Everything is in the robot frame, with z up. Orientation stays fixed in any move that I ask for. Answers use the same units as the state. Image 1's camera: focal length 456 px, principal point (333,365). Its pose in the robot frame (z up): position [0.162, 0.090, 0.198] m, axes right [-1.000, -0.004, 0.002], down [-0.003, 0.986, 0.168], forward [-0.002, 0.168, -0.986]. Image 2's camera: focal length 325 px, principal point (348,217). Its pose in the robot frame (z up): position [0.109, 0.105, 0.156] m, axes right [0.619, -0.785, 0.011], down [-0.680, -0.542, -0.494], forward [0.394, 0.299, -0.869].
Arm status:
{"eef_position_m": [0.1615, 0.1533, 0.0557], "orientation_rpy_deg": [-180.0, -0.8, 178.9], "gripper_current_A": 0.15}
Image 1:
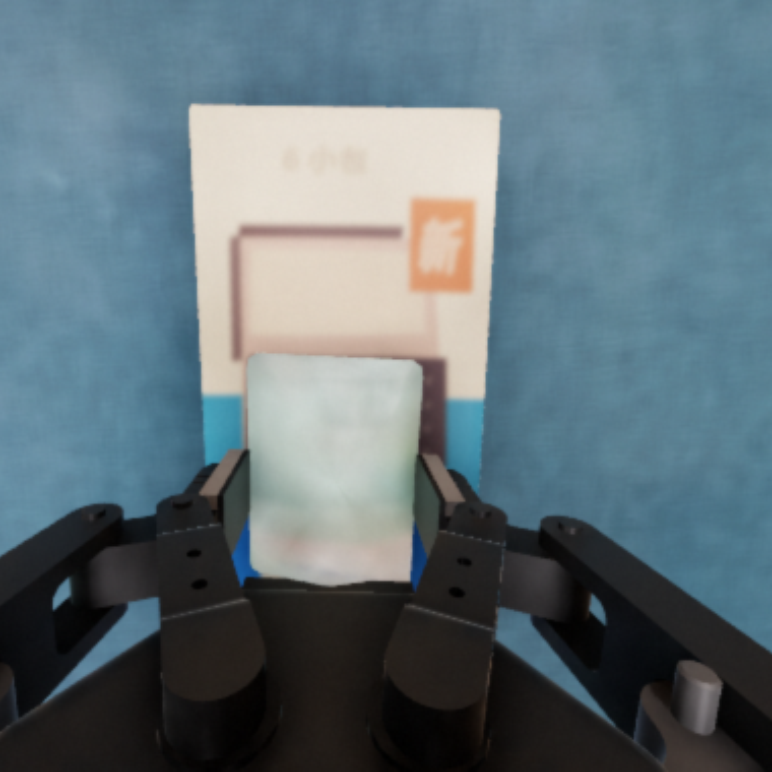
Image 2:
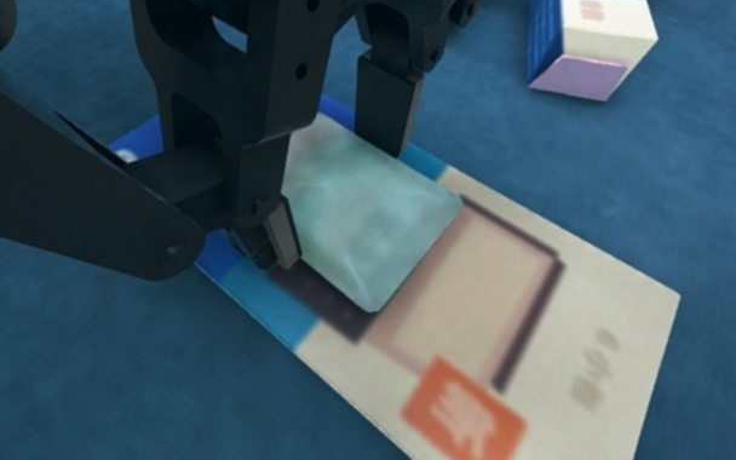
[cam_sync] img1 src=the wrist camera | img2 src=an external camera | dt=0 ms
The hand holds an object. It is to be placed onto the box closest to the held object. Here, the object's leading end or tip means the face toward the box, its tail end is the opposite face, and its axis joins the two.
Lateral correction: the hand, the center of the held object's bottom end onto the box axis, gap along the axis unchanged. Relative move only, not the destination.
[-0.0040, -0.0125, 0.0000]
